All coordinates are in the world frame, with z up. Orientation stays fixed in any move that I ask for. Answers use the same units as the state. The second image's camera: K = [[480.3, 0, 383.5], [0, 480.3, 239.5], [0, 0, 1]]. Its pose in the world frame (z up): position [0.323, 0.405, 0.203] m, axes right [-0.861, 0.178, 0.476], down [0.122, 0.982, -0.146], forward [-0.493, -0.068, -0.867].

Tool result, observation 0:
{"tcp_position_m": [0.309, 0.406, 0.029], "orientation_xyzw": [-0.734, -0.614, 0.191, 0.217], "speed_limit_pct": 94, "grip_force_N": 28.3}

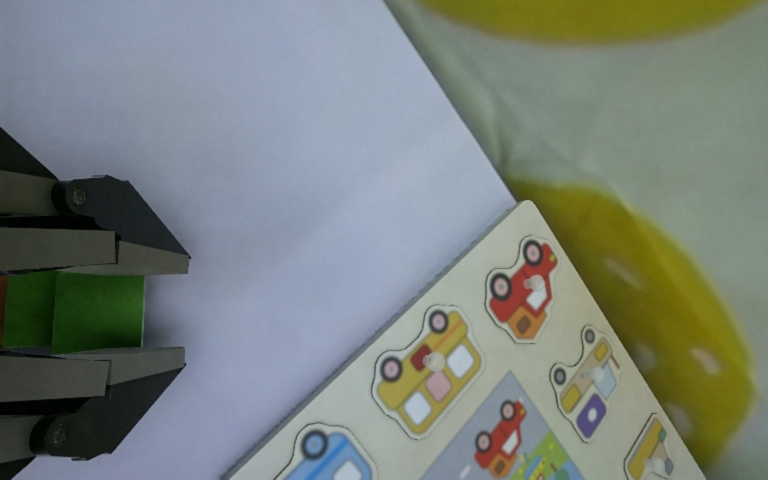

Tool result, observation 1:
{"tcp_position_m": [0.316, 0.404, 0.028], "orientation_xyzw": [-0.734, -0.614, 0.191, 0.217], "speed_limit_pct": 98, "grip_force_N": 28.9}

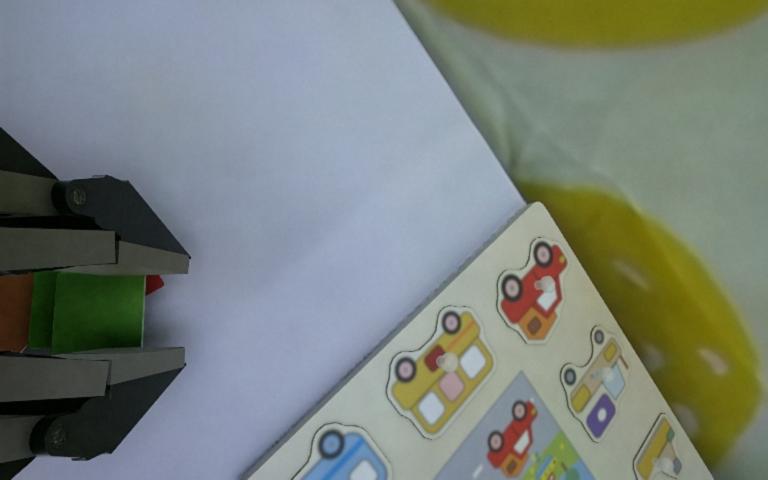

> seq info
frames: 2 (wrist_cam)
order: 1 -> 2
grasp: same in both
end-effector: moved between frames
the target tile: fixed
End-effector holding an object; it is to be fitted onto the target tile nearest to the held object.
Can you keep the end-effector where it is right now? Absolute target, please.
[0.316, 0.404, 0.028]
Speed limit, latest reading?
98%
